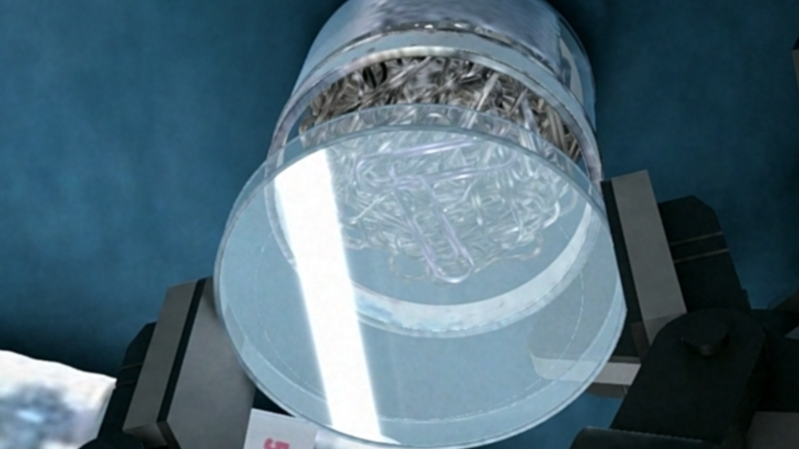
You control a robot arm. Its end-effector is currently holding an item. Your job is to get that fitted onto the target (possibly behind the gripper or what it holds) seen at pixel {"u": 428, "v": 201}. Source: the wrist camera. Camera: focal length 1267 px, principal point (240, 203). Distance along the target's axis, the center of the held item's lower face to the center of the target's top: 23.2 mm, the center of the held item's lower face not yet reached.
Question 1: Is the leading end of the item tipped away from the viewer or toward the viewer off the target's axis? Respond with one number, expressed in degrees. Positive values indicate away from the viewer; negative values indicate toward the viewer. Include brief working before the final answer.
Leading end at (416, 275)
10 mm back along its center line: (415, 315)
If it were straight, that would be at (410, 311)
The difference has a component of 2.8 px away from the viewer
At about 5.51 px/mm, that's 2.8 / 5.51 = 0.5 mm
Its back end leans asin(0.5 / 10) = 3° that way, so its leading end points toward the viewer
So: -3
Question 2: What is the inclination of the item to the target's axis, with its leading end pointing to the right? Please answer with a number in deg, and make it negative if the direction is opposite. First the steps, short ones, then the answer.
Leading end at (416, 275)
10 mm back along its center line: (415, 315)
If it were straight, that would be at (410, 311)
The difference has a component of 6.3 px to the right
At about 6.79 px/mm, that's 6.3 / 6.79 = 0.9 mm
Its back end leans asin(0.9 / 10) = 5° that way, so its leading end points to the left
So: -5
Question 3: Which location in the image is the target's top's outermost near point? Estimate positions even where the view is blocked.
(454, 46)
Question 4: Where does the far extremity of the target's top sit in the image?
(406, 337)
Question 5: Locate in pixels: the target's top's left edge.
(263, 174)
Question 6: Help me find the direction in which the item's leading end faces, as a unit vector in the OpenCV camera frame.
[0.12, -0.55, 0.83]
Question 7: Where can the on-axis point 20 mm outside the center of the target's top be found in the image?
(418, 264)
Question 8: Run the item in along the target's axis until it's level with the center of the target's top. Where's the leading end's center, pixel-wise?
(428, 202)
